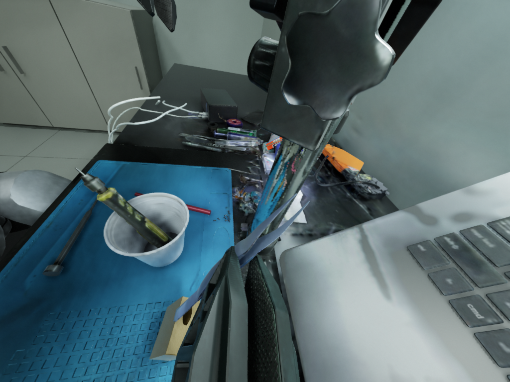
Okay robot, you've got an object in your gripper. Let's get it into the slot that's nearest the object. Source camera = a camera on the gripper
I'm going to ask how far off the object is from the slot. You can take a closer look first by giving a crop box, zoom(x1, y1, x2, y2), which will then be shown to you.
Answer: zoom(130, 280, 230, 380)
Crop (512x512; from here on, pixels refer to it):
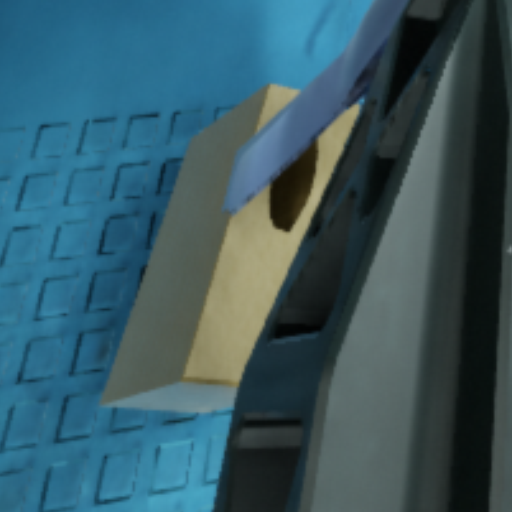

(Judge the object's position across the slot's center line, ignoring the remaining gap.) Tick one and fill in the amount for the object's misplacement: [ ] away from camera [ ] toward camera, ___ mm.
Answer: Toward camera, 9.4 mm

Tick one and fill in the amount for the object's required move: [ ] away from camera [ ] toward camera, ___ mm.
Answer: Away from camera, 9.4 mm

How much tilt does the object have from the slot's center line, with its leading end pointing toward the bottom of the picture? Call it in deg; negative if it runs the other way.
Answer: 5

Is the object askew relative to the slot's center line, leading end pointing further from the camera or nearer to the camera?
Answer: nearer
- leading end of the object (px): (233, 182)
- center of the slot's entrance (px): (294, 174)
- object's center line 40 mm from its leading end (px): (348, 78)
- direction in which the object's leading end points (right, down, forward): [-0.59, 0.67, 0.45]
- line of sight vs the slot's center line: 23°
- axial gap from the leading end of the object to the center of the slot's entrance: 1.7 mm
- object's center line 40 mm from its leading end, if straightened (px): (349, 113)
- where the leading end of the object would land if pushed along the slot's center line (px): (229, 184)
